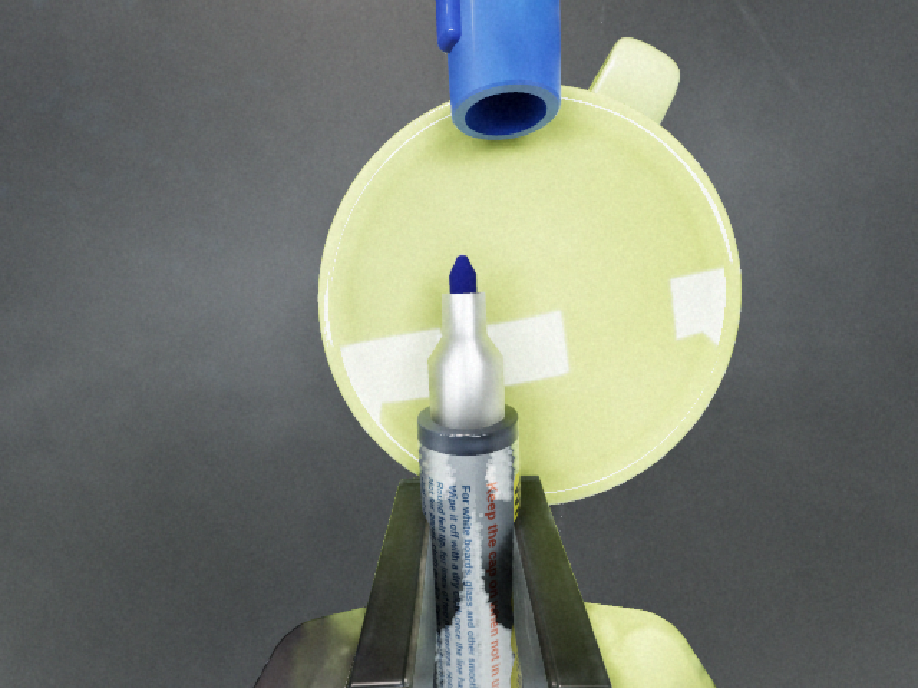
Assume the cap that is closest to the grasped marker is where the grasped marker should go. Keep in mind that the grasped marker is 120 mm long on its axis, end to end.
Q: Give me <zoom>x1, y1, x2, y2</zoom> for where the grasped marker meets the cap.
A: <zoom>210, 0, 660, 450</zoom>
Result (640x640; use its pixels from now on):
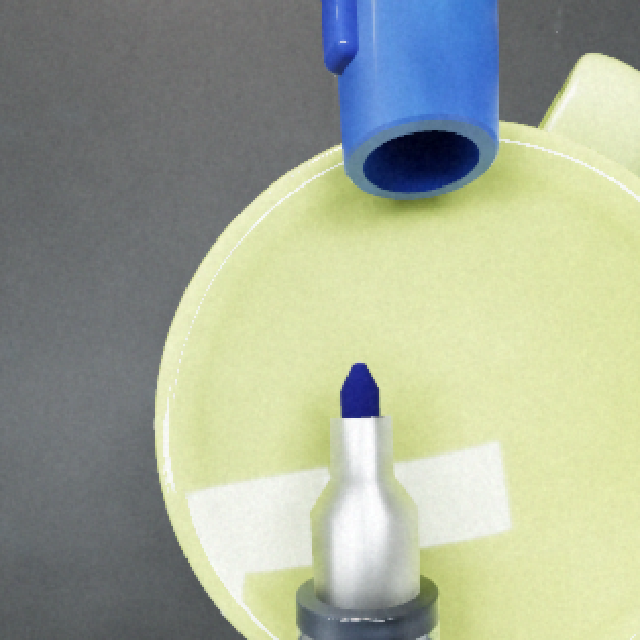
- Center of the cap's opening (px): [420, 164]
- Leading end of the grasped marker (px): [358, 361]
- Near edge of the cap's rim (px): [423, 130]
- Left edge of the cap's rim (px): [362, 170]
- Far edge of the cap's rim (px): [418, 192]
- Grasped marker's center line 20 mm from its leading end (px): [364, 530]
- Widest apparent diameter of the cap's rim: 118 px
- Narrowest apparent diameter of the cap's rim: 60 px
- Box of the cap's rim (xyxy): [363, 130, 479, 192]
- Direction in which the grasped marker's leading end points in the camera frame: [-0.04, -0.98, -0.17]
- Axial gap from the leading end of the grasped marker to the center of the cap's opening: 21.9 mm
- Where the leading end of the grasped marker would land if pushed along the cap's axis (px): [348, 158]
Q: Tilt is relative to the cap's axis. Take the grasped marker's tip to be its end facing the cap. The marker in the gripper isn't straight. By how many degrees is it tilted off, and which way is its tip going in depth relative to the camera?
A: 4°, tip toward the camera
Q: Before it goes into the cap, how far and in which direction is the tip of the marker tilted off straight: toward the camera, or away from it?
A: 4° toward the camera
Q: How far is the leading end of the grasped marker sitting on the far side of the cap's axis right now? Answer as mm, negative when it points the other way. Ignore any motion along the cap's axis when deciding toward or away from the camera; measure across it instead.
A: -2.8
